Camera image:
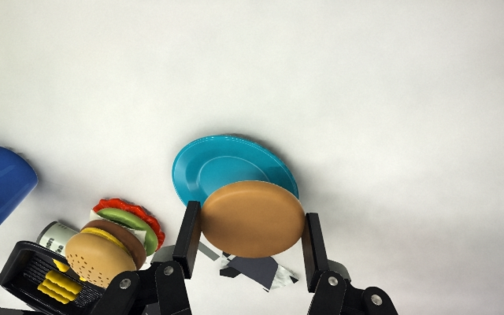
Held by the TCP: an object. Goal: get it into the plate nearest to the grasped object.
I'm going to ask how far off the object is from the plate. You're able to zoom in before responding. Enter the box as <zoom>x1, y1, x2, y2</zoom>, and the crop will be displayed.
<zoom>130, 15, 430, 315</zoom>
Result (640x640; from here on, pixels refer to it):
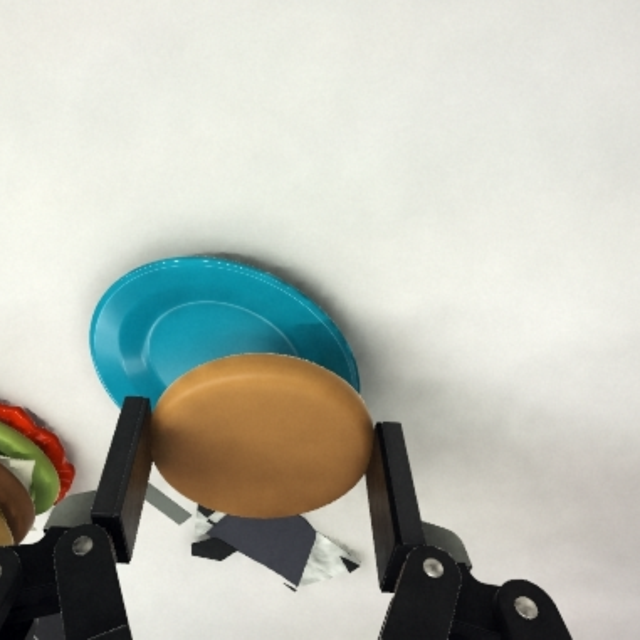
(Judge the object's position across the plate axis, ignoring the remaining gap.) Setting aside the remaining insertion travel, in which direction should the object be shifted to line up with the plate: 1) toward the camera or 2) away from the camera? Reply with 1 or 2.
2
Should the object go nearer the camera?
No
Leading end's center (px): (261, 430)
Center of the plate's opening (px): (217, 379)
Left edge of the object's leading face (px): (156, 408)
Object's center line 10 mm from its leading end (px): (260, 456)
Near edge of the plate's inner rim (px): (248, 281)
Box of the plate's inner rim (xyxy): [99, 273, 344, 463]
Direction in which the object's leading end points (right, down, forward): [0.02, -0.59, 0.81]
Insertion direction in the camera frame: [0.23, -0.57, 0.79]
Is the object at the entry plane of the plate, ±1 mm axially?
No
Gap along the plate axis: 29 mm
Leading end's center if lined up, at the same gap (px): (192, 439)
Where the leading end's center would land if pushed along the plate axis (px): (280, 367)
